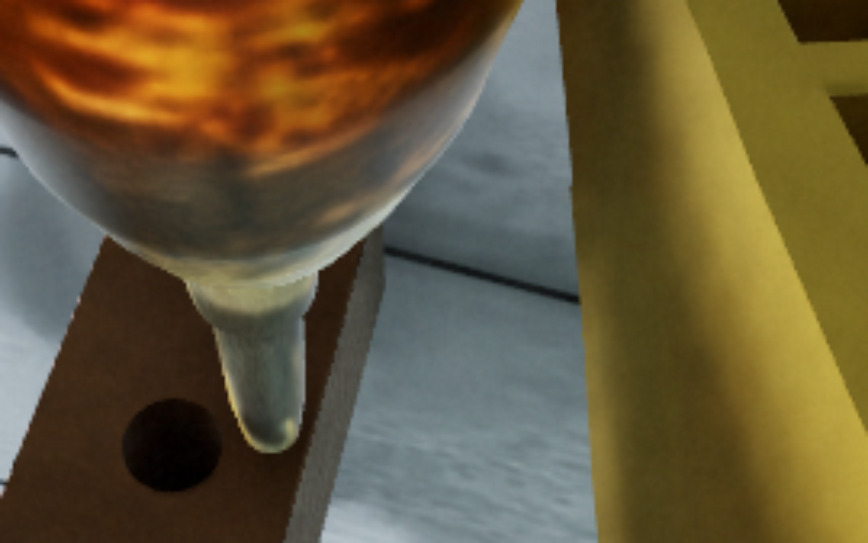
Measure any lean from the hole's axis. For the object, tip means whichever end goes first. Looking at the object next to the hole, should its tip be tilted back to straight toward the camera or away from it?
Its tip should be tilted back toward the camera.
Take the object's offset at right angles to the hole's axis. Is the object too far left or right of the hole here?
right
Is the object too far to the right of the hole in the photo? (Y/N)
Y
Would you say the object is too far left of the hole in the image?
No
